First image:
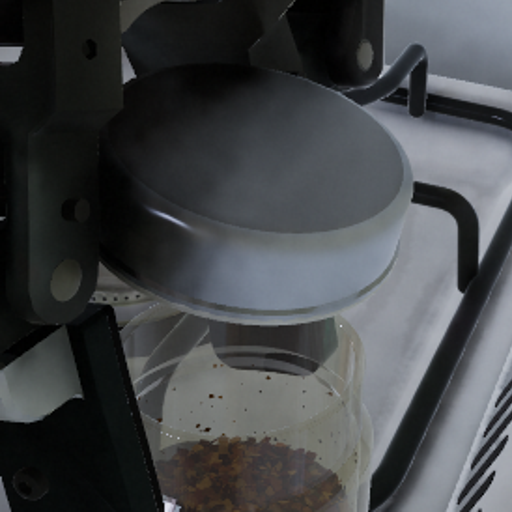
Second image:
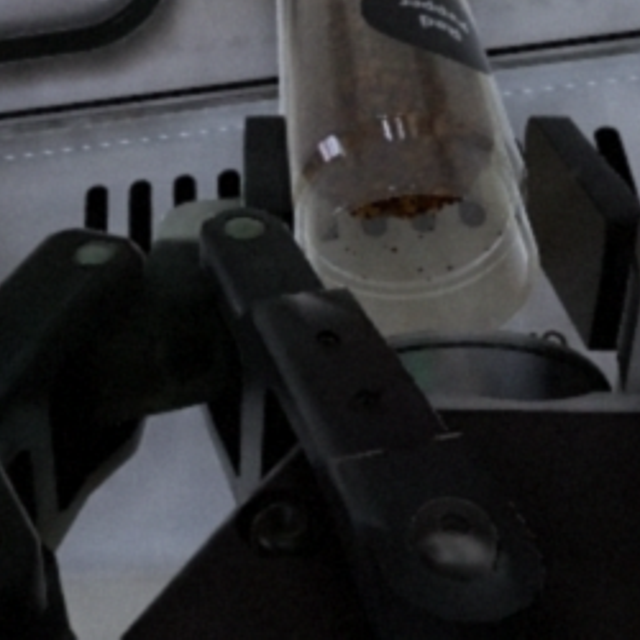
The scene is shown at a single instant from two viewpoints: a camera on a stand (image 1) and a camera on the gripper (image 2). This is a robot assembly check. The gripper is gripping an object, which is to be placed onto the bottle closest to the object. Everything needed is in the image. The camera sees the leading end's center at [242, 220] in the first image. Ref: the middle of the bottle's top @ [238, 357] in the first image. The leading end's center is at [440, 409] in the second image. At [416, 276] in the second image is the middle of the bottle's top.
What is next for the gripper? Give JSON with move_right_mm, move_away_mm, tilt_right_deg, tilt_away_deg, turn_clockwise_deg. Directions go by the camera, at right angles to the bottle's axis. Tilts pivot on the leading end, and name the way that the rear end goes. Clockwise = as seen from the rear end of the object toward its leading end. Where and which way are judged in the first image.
{"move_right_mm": -0.1, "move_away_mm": 0.0, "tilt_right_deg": -10, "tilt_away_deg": 5, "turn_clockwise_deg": 0}
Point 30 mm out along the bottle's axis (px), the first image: [241, 189]
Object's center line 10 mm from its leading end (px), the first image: [256, 165]
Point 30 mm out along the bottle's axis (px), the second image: [445, 441]
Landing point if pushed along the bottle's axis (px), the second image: [417, 276]
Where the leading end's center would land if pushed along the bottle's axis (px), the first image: [239, 357]
